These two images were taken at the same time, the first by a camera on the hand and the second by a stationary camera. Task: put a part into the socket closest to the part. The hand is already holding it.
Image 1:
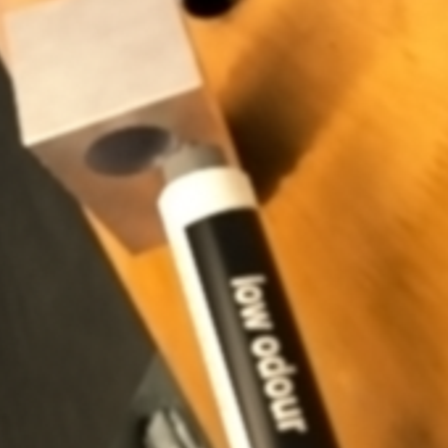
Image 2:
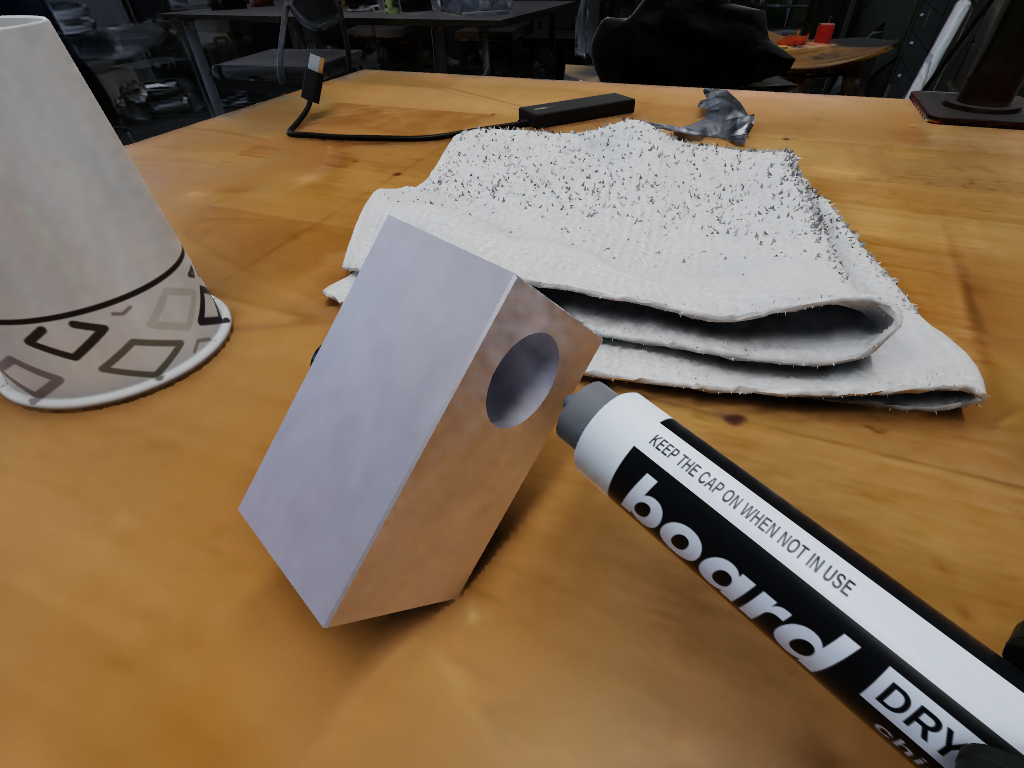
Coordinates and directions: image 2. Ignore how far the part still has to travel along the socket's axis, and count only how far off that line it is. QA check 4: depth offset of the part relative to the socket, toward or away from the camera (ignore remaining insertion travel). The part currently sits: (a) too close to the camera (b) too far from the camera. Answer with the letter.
b

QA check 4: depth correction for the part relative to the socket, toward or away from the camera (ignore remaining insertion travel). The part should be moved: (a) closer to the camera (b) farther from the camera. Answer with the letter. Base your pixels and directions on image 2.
a

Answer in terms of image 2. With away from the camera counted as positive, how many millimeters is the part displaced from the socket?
11.9 mm

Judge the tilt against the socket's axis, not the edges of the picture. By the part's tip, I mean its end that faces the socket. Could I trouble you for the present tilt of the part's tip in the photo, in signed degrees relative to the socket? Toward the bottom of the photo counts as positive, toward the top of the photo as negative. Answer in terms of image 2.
-7°
